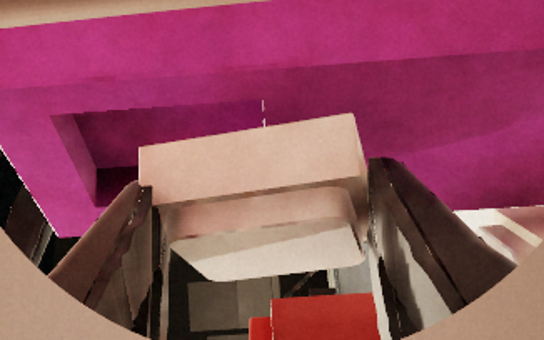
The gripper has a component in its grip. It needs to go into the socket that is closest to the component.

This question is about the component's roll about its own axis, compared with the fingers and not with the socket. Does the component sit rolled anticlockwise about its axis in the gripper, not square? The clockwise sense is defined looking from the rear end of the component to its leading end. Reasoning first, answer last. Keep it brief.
Across its leading end, its midline runs from (171, 182) to (363, 154)
Square in the fingers, that would run from (167, 177) to (363, 160)
So it's rolled about 9° anticlockwise
So: Yes

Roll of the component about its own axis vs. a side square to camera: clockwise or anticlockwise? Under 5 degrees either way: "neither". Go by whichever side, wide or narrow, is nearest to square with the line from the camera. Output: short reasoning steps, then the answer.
Across its leading end, its midline runs from (171, 182) to (363, 154)
Square to the camera, that would run from (167, 176) to (363, 160)
So it's rolled about 10° anticlockwise
So: Anticlockwise

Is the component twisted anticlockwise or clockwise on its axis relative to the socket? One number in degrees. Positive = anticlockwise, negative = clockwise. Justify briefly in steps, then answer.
Across its leading end, its midline runs from (171, 182) to (363, 154)
Matched to the socket, that would run from (167, 176) to (363, 161)
So it's rolled about 11° anticlockwise
So: 11

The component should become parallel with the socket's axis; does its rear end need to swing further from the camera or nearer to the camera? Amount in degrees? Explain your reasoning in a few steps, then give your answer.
If it were straight, the component would be seen about 62° from end-on
It's seen about 68° from end-on
Its rear end leans 68 - 62 = 6° further from the camera, so its leading end points nearer to the camera
So: 6 degrees nearer

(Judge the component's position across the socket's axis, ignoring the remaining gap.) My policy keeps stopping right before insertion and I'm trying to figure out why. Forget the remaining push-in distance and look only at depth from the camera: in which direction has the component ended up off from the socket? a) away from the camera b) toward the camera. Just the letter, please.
b

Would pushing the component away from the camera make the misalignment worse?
No

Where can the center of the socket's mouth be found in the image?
(169, 159)

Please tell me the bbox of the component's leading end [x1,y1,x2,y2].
[137, 111, 372, 211]

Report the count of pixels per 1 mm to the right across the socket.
5.8

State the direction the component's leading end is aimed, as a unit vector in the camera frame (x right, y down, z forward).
[-0.05, -0.93, 0.35]

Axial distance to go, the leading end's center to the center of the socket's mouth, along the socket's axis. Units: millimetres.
5.9 mm

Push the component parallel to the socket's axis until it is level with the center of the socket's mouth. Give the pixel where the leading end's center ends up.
(262, 137)
